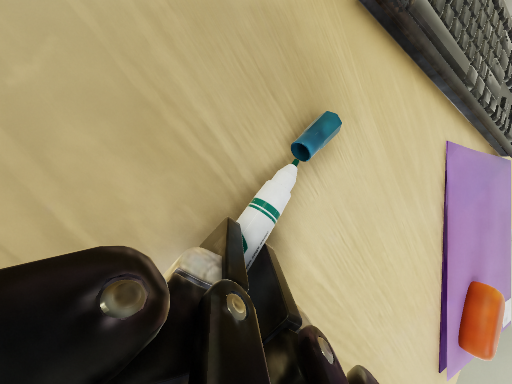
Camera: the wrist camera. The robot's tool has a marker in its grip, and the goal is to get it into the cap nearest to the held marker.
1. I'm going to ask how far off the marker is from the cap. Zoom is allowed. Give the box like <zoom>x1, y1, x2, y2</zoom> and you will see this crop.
<zoom>250, 110, 350, 210</zoom>
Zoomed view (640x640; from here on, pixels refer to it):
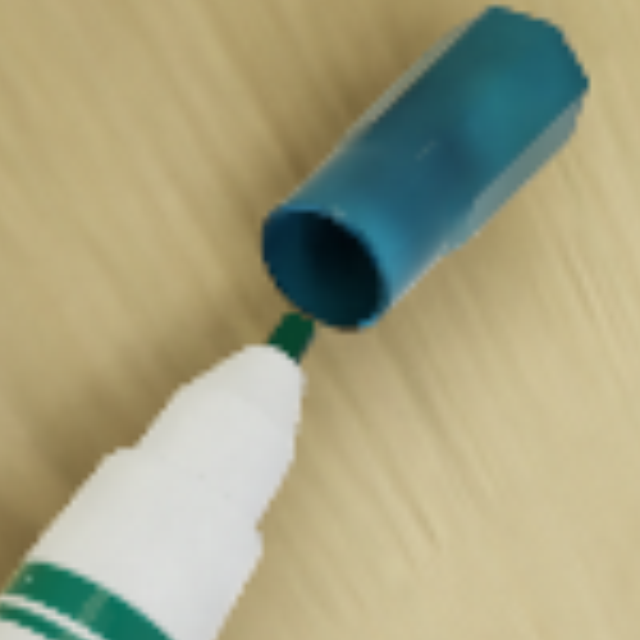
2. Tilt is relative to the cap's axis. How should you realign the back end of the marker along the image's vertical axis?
Tilt it up
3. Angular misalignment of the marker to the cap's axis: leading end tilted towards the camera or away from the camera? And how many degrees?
away, 1°
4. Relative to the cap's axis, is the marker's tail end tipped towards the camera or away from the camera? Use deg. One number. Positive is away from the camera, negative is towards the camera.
-1
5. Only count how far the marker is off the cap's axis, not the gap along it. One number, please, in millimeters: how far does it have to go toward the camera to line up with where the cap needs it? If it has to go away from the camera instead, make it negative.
+2 mm
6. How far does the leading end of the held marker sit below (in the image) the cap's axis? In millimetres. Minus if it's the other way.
2
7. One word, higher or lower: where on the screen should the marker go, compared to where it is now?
higher
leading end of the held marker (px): (307, 317)
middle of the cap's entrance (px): (321, 270)
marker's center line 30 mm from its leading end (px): (146, 563)
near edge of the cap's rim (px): (354, 235)
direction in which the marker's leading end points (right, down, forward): [0.55, -0.77, 0.33]
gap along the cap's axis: 4 mm
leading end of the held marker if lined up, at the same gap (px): (298, 293)
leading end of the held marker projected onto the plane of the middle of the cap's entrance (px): (330, 295)
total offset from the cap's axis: 3 mm
